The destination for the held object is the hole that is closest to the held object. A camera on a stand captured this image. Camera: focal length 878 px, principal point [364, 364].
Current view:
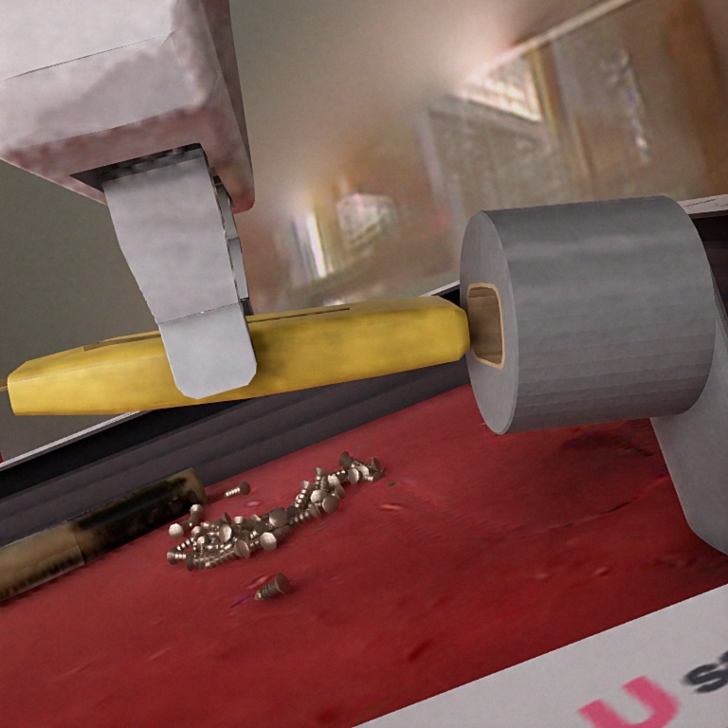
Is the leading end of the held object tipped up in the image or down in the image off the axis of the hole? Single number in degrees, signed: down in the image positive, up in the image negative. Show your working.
Leading end at [459, 324]
50 mm back along its center line: [265, 353]
If it were straight, that would be at [264, 344]
The difference has a component of 9.1 px down in the image
At about 3.98 px/mm, that's 9.1 / 3.98 = 2.3 mm
Its tail end leans asin(2.3 / 50) = 3° that way, so its leading end points up in the image
So: -3
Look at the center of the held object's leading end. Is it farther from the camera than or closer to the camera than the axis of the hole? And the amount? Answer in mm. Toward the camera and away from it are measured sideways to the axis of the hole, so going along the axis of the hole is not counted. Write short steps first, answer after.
Leading end at [459, 324], hole at [484, 323]
Gap along the axis ≈ 3.4 mm
Pushed straight in, it lands at [472, 323]
Its miss has a component of 11.7 px farther from the camera
Scale that way ≈ 0.91 px/mm
Offset = 11.7 / 0.91 = 12.9 mm
So: farther, 12.9 mm
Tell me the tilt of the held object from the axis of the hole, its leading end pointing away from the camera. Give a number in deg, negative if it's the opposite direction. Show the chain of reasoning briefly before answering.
If it were straight, the held object would be seen about 78° from end-on
It's seen about 79° from end-on
Its tail end leans 79 - 78 = 1° farther from the camera, so its leading end points closer to the camera
So: -1
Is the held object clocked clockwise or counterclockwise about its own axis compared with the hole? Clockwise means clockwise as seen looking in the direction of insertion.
clockwise
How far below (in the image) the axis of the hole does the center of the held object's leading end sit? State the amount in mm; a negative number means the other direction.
-0.4
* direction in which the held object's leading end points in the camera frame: [0.99, -0.15, 0.08]
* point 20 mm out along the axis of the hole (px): [402, 332]
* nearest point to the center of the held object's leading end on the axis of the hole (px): [470, 325]
